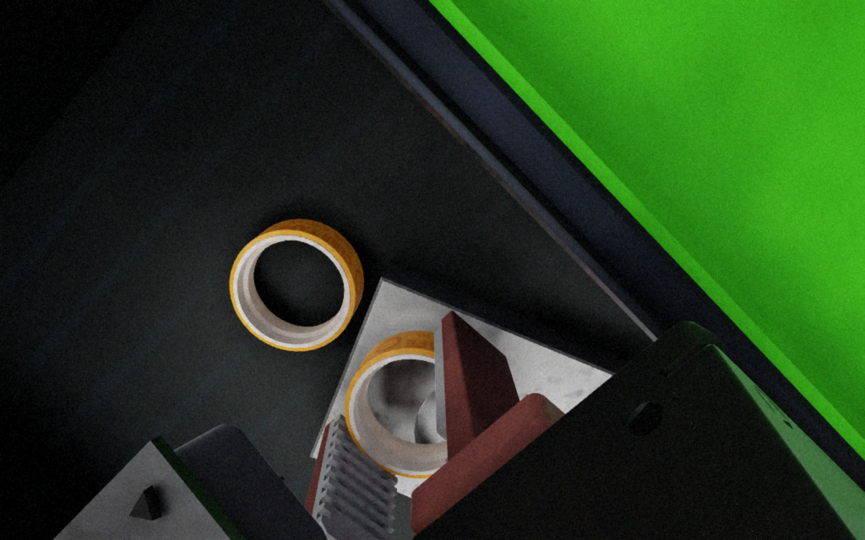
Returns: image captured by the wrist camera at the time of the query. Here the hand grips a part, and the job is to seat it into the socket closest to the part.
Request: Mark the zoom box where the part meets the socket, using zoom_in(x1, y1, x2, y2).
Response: zoom_in(150, 110, 580, 540)
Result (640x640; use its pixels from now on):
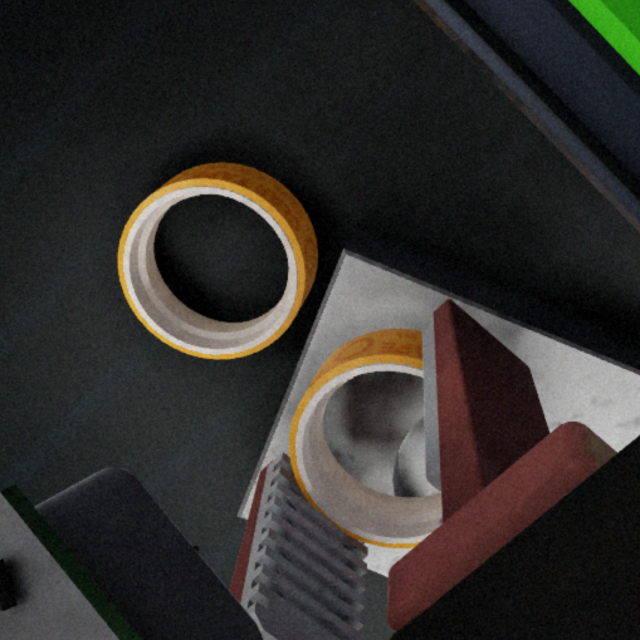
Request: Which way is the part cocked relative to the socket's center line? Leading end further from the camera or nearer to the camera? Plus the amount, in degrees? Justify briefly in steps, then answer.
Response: If it were straight, the part would be seen about 28° from end-on
It's seen about 26° from end-on
Its back end leans 28 - 26 = 2° nearer to the camera, so its leading end points further from the camera
Final answer: 2° further
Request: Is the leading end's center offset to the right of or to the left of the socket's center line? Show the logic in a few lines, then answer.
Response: Leading end at (404, 420), socket at (490, 485)
Gap along the axis ≈ 6.1 mm
Pushed straight in, it lands at (408, 404)
Its miss has a component of 94.1 px to the left
Scale that way ≈ 5.58 px/mm
Offset = 94.1 / 5.58 = 16.9 mm
Final answer: left
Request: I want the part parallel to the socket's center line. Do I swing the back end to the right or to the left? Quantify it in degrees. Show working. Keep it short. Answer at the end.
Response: Leading end at (404, 420)
10 mm back along its center line: (395, 446)
If it were straight, that would be at (397, 448)
The difference has a component of 2.2 px to the left
At about 6.09 px/mm, that's 2.2 / 6.09 = 0.4 mm
Its back end leans asin(0.4 / 10) = 2° that way, so its leading end points to the right
Final answer: 2° right
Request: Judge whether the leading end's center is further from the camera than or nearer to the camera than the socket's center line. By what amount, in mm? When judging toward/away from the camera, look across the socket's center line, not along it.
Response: 13.1 mm nearer
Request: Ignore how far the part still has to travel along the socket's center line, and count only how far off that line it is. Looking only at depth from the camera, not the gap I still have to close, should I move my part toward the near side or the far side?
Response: Toward the far side.
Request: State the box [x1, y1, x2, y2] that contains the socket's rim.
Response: [392, 395, 590, 569]
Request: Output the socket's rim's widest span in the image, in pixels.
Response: 198
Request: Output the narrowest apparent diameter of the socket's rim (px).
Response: 173
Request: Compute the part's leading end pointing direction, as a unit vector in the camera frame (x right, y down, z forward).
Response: [0.13, -0.27, 0.95]
